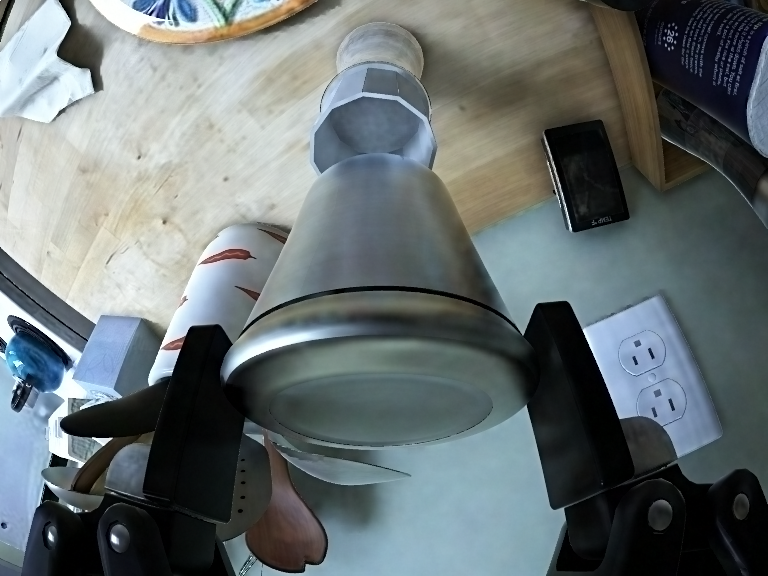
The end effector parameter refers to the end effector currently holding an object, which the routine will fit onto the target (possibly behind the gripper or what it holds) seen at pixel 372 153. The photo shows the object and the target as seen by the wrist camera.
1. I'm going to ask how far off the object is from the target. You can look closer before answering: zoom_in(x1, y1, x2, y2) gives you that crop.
zoom_in(130, 20, 580, 470)
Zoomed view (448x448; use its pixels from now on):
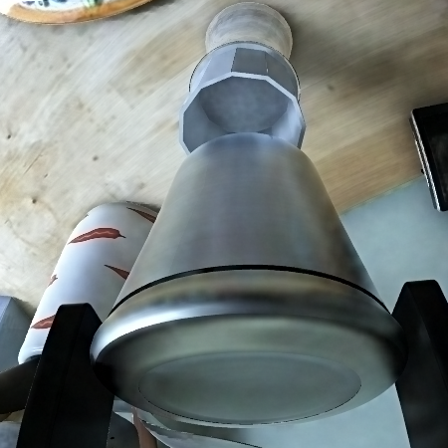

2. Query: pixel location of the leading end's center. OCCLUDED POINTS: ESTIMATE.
[247, 199]

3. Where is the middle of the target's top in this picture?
[241, 132]

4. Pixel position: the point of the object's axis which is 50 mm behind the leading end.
[249, 342]

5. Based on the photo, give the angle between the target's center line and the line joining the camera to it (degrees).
26°

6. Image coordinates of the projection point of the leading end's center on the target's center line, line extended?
[239, 156]

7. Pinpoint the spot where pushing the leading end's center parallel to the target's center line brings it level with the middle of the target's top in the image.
[248, 172]

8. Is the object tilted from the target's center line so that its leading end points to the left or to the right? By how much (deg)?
left, 1°

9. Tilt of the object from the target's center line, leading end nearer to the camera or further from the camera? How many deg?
nearer, 1°

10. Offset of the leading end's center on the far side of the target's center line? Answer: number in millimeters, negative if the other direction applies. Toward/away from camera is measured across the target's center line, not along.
16

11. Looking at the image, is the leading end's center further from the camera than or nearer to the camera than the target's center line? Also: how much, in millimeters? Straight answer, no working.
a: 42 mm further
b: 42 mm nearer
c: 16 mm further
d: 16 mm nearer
c
